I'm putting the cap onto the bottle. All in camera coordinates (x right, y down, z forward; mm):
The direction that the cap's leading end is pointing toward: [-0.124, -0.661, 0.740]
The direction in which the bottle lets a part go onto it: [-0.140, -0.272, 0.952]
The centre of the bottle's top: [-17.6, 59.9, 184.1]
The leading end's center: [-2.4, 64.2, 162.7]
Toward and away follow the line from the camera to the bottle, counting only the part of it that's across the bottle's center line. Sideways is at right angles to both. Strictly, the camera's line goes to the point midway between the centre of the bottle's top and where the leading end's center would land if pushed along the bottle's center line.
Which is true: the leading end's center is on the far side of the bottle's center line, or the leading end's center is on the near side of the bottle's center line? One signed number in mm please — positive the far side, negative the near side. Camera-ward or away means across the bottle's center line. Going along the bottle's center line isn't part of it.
0

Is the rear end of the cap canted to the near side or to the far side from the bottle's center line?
far side

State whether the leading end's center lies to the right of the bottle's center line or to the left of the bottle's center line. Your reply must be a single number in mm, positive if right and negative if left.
12
